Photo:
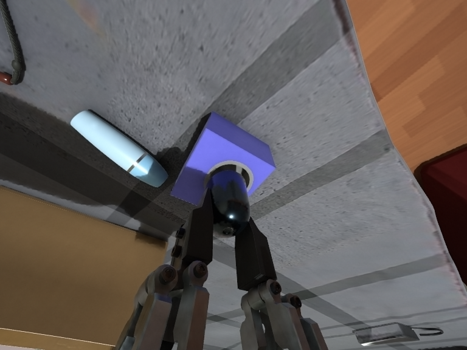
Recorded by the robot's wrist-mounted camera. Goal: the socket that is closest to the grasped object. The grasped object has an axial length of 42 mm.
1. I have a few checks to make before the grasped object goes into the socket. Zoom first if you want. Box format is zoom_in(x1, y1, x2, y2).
zoom_in(180, 140, 280, 240)
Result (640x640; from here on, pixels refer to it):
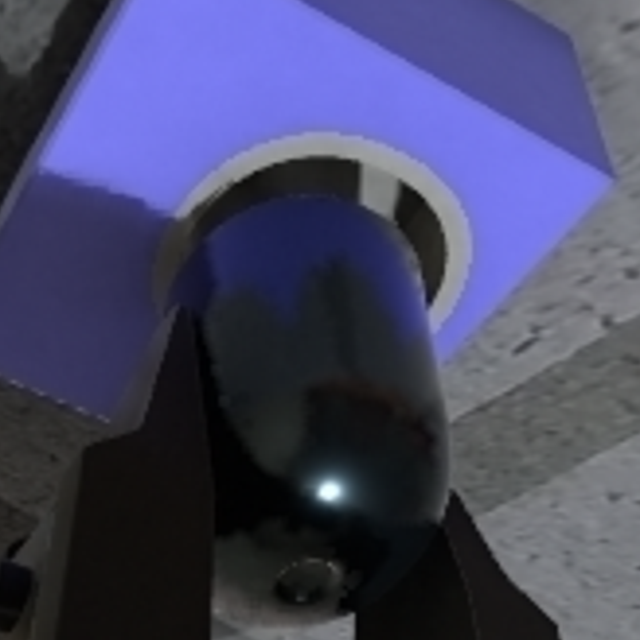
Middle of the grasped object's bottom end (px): [290, 306]
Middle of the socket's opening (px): [309, 277]
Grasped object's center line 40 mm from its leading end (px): [306, 569]
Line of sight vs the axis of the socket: 40°
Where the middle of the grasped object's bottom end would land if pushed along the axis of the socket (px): [293, 268]
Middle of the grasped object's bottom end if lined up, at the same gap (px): [306, 314]
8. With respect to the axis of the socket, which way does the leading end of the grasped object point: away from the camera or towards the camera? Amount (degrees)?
Towards, 1°
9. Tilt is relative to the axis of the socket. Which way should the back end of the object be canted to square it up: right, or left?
It should be canted left.
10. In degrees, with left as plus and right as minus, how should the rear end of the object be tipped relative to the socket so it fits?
+6°
